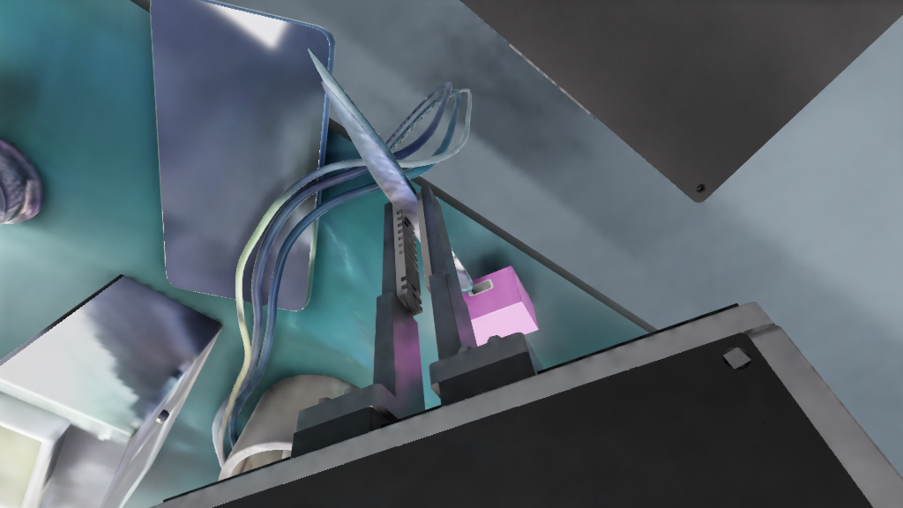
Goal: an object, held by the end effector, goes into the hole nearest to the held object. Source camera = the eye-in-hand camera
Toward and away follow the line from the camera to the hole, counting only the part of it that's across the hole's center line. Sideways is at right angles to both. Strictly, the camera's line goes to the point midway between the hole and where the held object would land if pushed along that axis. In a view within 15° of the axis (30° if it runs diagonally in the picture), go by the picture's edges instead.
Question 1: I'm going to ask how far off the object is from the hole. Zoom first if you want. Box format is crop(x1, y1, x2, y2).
crop(410, 240, 510, 340)
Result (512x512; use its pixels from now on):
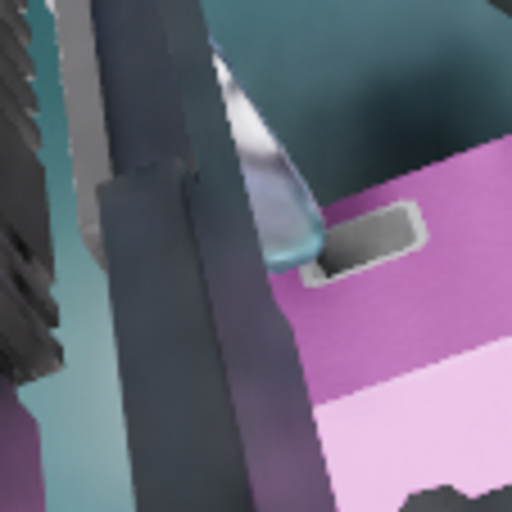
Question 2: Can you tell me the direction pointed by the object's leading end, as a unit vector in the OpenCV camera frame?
[0.40, 0.60, 0.69]
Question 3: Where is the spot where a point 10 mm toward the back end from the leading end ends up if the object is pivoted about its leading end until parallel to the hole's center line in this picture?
[255, 204]
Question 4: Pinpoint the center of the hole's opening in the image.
[360, 243]
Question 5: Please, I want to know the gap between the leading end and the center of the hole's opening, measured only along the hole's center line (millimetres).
1.9 mm
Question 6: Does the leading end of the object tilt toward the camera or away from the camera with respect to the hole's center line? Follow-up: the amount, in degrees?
Toward, 2 deg
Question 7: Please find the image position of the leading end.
[294, 257]
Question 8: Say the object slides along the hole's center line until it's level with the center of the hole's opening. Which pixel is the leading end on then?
[301, 266]
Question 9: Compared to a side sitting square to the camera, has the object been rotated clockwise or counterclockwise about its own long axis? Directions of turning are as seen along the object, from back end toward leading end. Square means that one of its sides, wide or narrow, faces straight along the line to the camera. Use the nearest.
Clockwise
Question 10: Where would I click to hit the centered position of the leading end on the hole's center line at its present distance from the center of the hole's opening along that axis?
[353, 233]
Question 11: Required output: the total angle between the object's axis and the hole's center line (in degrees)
2 deg
